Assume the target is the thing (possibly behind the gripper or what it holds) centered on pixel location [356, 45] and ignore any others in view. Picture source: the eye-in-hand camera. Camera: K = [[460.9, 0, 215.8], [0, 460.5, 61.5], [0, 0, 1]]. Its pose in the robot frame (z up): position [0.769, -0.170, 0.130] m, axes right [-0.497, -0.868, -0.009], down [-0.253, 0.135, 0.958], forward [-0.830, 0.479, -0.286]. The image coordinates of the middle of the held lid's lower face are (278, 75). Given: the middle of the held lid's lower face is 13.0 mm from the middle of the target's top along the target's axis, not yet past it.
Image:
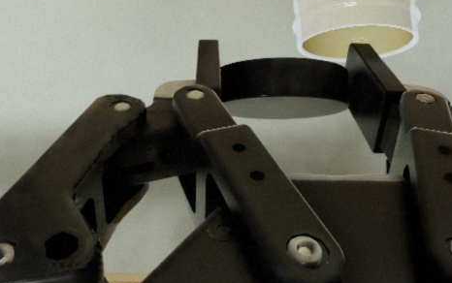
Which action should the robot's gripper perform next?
Move the held lid 29 mm to the right and 9 mm further from the camera. Then slide it straight on.
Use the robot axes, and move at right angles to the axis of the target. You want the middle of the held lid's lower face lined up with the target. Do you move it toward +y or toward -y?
-y
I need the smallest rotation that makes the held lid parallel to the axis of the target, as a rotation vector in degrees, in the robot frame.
[1, 1, 0]
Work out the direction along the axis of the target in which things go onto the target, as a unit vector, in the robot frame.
[0.00, 0.00, -1.00]
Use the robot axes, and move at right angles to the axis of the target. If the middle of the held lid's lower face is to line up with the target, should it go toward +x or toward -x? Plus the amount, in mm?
-x, 17 mm
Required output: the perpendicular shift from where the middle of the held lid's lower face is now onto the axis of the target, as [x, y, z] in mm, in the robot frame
[-16.8, -25.7, 0.0]
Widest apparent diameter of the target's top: 124 px
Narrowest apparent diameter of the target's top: 37 px
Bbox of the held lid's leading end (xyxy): [211, 57, 348, 89]
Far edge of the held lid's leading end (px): (284, 89)
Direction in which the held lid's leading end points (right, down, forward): [0.01, -0.96, 0.27]
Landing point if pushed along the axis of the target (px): (277, 42)
